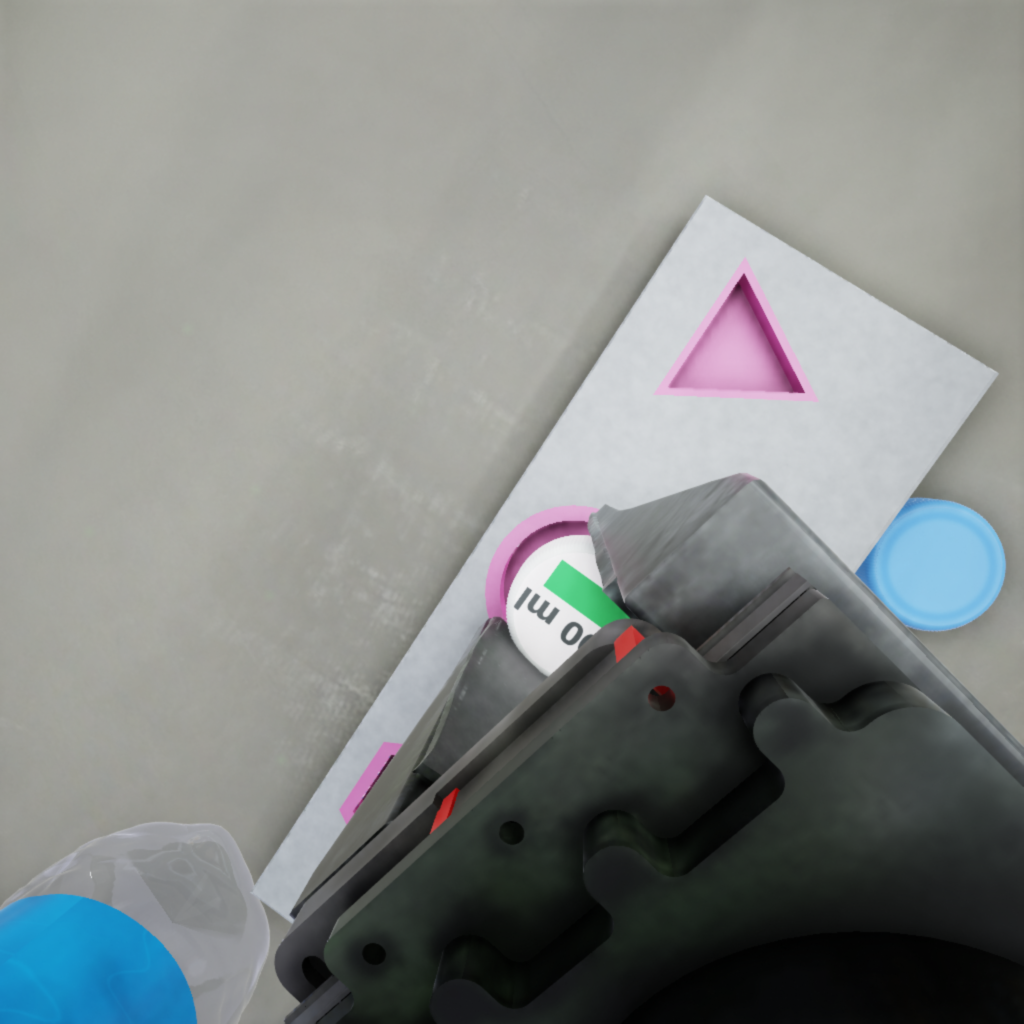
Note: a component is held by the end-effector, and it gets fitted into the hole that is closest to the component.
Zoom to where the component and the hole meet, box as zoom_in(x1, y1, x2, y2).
zoom_in(350, 390, 680, 720)
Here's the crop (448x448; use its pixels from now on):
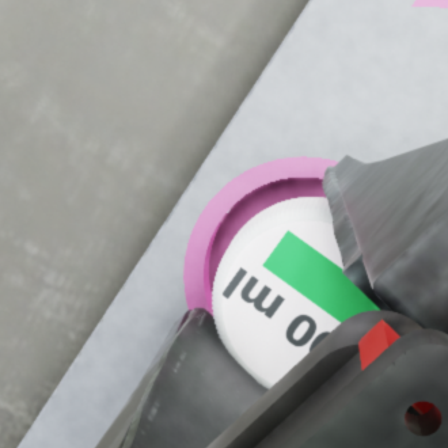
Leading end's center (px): [313, 290]
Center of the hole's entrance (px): [303, 278]
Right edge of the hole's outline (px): [406, 280]
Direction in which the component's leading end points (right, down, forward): [0.15, -0.10, 0.98]

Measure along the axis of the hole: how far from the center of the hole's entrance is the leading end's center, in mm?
Can't tell exactly when looking along the axis: roughly 0 to 16 mm. A look from the side would settle it.
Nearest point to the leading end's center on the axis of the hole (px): [301, 288]
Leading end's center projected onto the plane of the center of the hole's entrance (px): [314, 279]
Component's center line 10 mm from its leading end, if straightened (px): [311, 300]

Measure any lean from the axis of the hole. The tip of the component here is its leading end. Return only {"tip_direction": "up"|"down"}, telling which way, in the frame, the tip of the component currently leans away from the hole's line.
{"tip_direction": "up"}

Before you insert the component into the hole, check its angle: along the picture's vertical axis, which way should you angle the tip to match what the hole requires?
Down
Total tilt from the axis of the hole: 4°
